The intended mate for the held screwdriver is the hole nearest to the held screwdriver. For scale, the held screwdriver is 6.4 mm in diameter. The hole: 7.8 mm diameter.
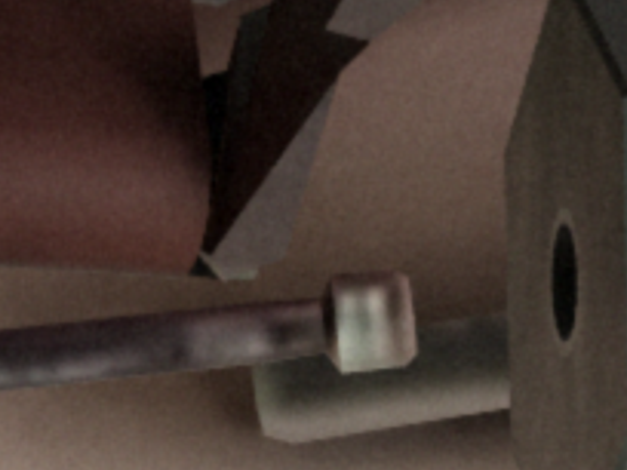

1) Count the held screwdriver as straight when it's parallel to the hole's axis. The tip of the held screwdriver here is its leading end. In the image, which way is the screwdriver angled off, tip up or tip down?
Tip up
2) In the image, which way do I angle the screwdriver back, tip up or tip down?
Tip down
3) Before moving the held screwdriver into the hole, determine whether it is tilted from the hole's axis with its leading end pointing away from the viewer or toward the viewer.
Toward
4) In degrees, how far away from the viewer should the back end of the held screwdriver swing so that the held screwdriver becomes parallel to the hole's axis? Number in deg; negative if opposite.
-9
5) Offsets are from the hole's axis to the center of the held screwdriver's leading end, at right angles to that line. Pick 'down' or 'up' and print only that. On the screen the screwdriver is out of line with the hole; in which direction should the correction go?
up
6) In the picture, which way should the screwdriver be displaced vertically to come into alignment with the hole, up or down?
Up
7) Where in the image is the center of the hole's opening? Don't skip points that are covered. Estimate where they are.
[564, 282]
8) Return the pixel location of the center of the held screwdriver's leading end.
[412, 315]
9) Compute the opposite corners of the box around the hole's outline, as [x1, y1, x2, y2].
[551, 222, 577, 341]
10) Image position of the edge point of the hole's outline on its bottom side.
[564, 342]
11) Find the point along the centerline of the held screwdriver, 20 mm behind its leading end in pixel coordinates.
[104, 349]
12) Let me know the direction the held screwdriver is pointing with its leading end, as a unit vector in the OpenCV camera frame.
[0.99, -0.11, 0.09]
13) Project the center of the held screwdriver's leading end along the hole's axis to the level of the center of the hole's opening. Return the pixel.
[569, 314]
